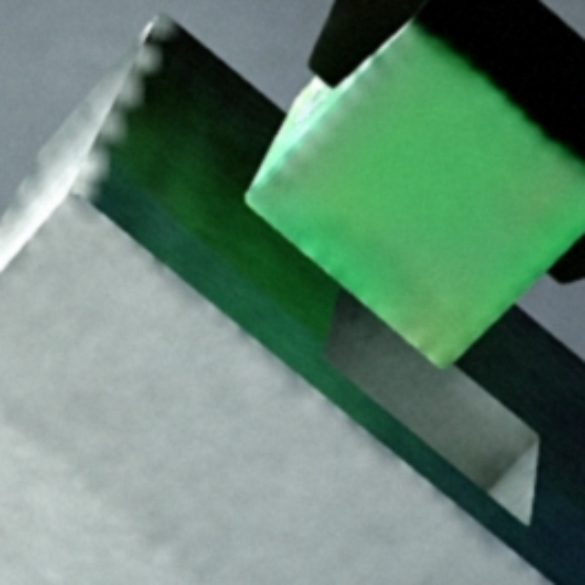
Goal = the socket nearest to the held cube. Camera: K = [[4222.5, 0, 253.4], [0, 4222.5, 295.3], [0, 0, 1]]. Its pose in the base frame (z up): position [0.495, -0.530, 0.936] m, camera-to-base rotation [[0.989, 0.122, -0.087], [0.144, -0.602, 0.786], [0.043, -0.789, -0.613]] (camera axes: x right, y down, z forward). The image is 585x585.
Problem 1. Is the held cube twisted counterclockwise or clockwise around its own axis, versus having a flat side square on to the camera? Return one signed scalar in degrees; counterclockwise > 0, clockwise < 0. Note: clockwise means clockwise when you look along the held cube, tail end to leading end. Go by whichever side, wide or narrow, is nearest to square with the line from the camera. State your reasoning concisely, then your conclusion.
Across its leading end, its midline runs from (267, 149) to (464, 317)
Square to the camera, that would run from (272, 142) to (460, 325)
So it's rolled about 9° counterclockwise
Answer: 9

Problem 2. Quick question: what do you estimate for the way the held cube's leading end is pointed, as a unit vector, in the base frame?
[-0.58, -0.12, -0.81]

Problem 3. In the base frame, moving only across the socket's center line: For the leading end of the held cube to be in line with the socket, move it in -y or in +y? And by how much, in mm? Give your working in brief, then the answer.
Move right ≈ 16.7 mm, along [0.82, -0.32, -0.48]
Move away from the camera ≈ 3.3 mm, along [0.11, 0.90, -0.41]
y: 16.7 × -0.32 + 3.3 × 0.9 = -2.4 mm
Answer: 2.4 mm -y

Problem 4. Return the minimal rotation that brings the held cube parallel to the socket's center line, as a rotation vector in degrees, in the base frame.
[-8, 1, 5]

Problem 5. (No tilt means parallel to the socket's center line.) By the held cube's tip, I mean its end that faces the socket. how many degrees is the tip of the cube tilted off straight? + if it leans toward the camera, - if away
-9°

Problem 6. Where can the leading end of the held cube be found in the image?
(366, 234)

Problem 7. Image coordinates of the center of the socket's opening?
(434, 397)

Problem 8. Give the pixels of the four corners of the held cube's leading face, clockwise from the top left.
(293, 99), (485, 263), (443, 374), (240, 202)

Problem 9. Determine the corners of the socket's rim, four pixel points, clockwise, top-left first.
(343, 273), (540, 436), (529, 528), (321, 356)

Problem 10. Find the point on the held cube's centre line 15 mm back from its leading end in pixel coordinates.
(459, 138)

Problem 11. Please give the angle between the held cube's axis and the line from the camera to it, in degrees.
65

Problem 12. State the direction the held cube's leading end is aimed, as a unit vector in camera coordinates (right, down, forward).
[-0.62, 0.64, 0.45]

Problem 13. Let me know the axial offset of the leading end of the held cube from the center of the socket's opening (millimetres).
9.2

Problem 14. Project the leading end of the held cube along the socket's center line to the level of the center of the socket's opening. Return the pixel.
(309, 297)

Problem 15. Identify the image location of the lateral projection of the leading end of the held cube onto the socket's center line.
(491, 335)

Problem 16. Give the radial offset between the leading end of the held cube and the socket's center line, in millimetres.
17.0
